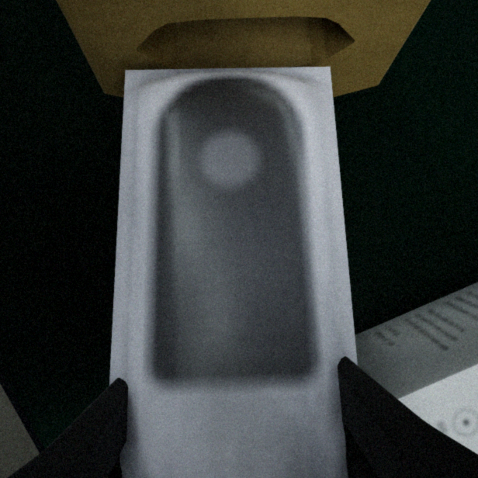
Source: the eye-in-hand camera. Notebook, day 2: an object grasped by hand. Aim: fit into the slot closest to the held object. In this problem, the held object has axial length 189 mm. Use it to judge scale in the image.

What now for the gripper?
Shift the object 5 mm right and 4 mm closer to the camera. Then guide it straight in.
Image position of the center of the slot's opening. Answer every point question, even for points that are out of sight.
(246, 45)
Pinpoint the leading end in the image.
(228, 69)
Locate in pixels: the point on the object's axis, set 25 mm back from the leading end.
(230, 157)
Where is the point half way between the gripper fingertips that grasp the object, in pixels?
(233, 384)
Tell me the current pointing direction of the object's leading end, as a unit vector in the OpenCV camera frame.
[-0.03, -0.96, 0.29]
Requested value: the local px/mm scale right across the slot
3.9
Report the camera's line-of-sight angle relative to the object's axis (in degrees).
58.2
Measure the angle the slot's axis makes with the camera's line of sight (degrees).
57.4
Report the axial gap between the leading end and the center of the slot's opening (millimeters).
4
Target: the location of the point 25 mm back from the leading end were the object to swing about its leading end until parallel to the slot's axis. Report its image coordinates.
(232, 158)
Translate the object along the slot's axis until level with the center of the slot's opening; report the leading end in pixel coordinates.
(227, 56)
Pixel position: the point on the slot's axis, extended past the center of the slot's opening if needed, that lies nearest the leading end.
(246, 58)
